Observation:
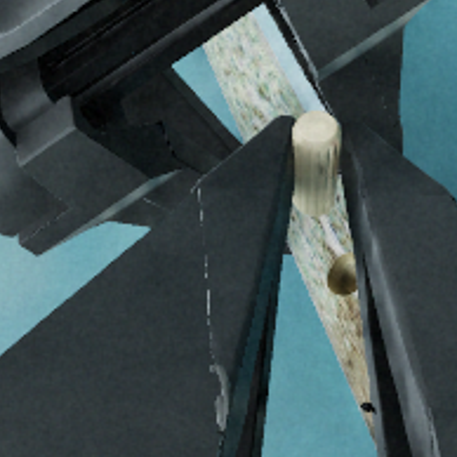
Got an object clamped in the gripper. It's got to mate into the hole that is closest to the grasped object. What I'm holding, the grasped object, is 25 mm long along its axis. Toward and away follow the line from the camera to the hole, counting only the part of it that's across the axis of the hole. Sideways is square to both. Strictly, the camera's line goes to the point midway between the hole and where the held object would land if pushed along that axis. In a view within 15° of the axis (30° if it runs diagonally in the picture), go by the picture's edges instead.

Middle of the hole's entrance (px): (346, 273)
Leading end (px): (314, 202)
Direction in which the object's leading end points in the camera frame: [0.02, 0.66, 0.75]
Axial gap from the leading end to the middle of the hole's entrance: 14 mm
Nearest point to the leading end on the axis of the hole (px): (314, 240)
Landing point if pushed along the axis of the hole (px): (344, 237)
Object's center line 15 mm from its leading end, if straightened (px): (276, 159)

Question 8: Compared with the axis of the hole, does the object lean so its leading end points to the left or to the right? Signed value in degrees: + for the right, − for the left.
-20

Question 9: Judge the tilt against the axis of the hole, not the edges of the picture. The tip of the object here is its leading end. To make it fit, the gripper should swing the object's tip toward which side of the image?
Right

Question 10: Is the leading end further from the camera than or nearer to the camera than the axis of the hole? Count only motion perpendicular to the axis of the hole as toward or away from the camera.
Further

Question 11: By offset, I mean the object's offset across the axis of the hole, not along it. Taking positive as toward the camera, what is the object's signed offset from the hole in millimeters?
-6 mm

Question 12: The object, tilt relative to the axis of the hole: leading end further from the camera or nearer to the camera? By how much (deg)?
18 degrees further

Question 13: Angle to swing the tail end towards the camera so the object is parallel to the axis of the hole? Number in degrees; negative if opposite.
-18
